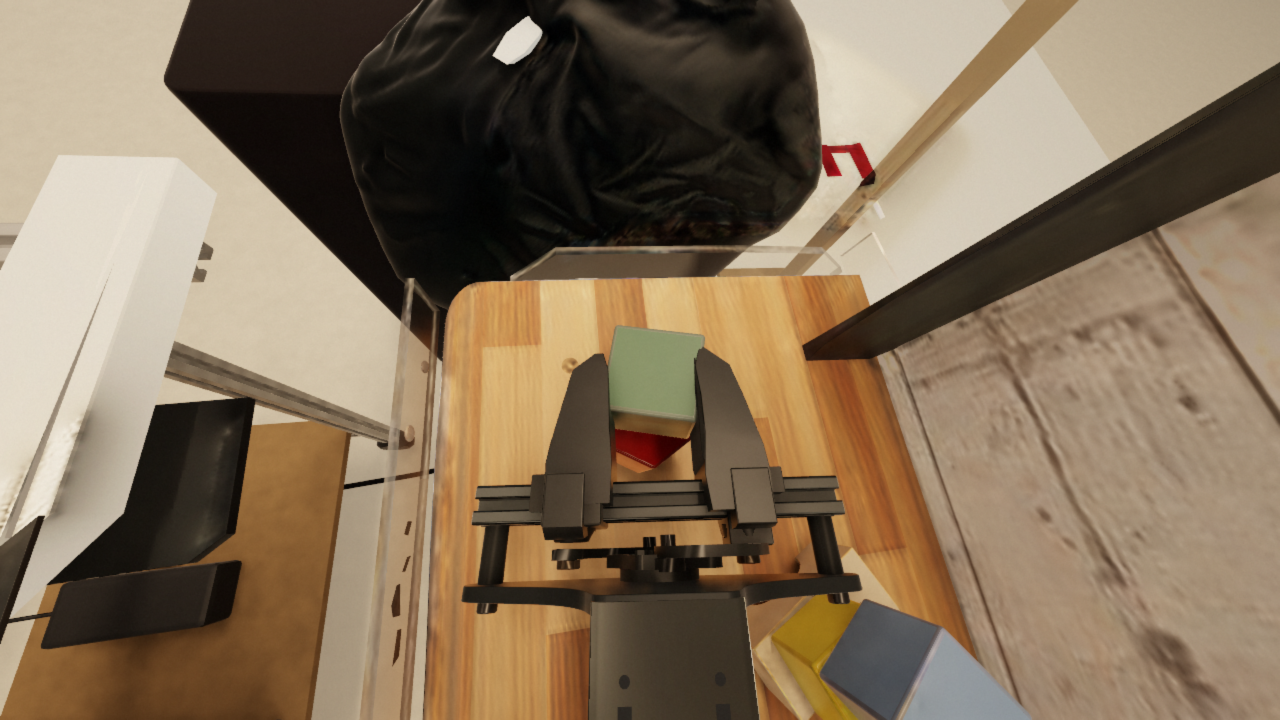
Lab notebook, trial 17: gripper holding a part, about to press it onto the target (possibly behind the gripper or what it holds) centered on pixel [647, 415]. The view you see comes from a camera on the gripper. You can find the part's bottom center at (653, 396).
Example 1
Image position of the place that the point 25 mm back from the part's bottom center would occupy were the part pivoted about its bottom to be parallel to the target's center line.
(667, 375)
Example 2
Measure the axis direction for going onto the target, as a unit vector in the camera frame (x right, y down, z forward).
[-0.14, 0.34, 0.93]
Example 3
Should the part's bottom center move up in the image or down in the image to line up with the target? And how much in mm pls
down, 3.5 mm
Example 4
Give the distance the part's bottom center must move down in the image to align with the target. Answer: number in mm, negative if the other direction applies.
3.5
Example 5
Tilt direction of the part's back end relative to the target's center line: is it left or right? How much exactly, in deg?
left, 10.5°
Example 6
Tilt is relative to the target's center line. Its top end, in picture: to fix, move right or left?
right
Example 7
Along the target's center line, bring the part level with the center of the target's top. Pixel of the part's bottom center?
(646, 407)
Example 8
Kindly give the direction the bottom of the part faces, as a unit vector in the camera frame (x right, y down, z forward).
[0.04, 0.38, 0.92]
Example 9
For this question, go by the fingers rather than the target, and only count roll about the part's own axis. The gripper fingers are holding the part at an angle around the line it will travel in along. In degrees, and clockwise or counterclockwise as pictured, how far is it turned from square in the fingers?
10.1 degrees, clockwise
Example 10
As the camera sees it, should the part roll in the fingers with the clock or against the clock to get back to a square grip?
against the clock
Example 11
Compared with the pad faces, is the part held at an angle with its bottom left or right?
right
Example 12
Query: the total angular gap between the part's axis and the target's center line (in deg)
10.6°
